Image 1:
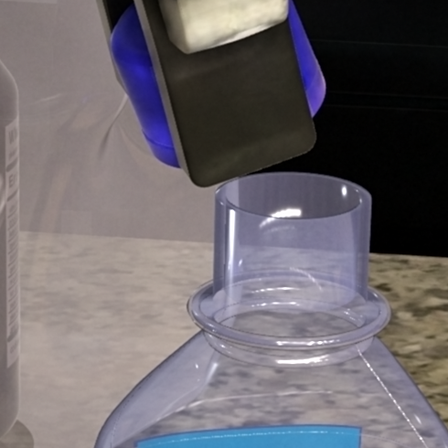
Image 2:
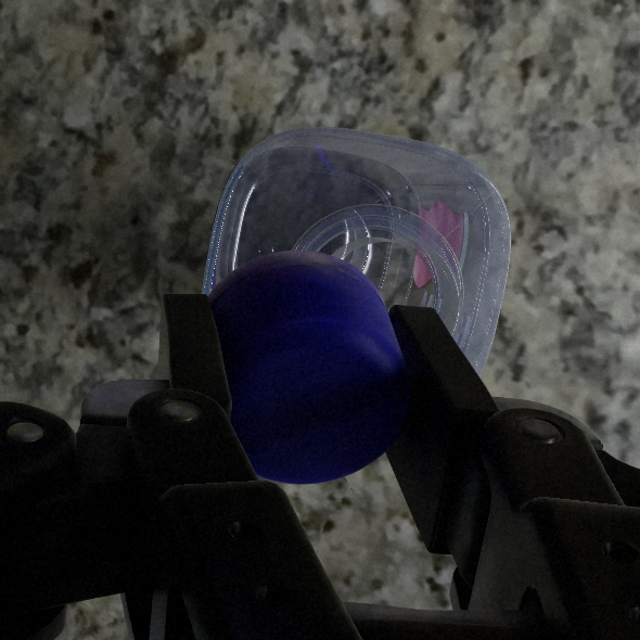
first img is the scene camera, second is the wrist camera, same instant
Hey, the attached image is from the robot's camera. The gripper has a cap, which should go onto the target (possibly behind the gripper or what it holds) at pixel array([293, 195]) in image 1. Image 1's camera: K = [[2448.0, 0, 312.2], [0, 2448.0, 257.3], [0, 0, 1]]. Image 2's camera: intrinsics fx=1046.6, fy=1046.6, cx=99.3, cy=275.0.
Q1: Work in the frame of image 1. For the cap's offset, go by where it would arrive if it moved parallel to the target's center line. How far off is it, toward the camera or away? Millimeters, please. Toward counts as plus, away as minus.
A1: -13.6 mm
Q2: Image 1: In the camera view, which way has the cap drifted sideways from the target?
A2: To the left
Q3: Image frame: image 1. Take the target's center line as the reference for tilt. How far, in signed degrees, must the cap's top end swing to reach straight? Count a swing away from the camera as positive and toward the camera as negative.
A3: +14°
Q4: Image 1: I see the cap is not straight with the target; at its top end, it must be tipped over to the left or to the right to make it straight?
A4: It must be tipped to the right.
